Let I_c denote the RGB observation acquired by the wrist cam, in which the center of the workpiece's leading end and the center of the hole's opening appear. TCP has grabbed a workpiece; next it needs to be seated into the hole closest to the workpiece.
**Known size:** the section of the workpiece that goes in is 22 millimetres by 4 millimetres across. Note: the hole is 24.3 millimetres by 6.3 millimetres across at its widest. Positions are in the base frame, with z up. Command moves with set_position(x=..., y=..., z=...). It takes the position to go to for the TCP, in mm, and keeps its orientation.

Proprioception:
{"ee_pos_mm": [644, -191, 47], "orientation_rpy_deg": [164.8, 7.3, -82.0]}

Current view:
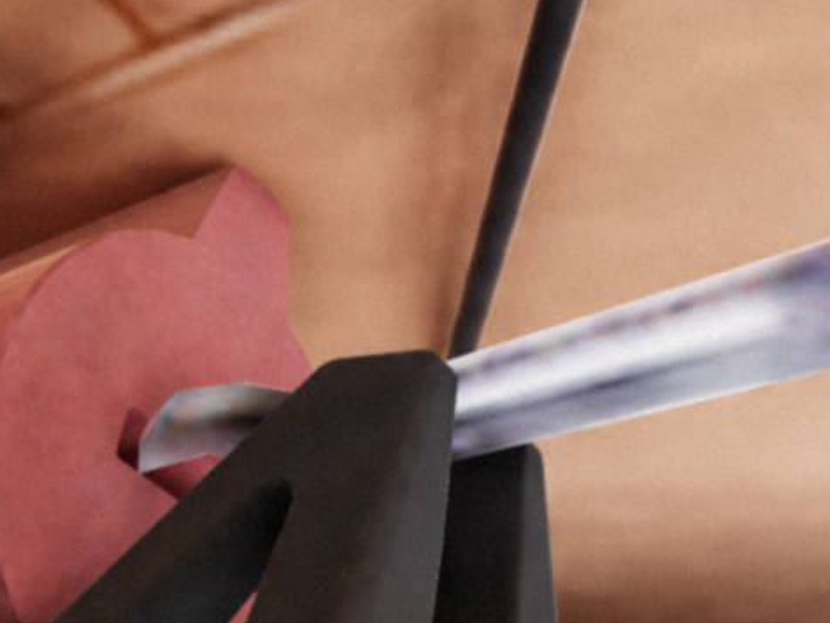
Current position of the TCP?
[644, -191, 47]
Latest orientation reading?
[164.8, 7.3, -82.0]
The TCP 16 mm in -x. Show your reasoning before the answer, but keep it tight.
Now at [644, -191, 47]
Move by [-16, 0, 0]
x: 644 - 16 = 628
y: -191 + 0 = -191
z: 47 + 0 = 47
Final answer: set_position(x=628, y=-191, z=47)
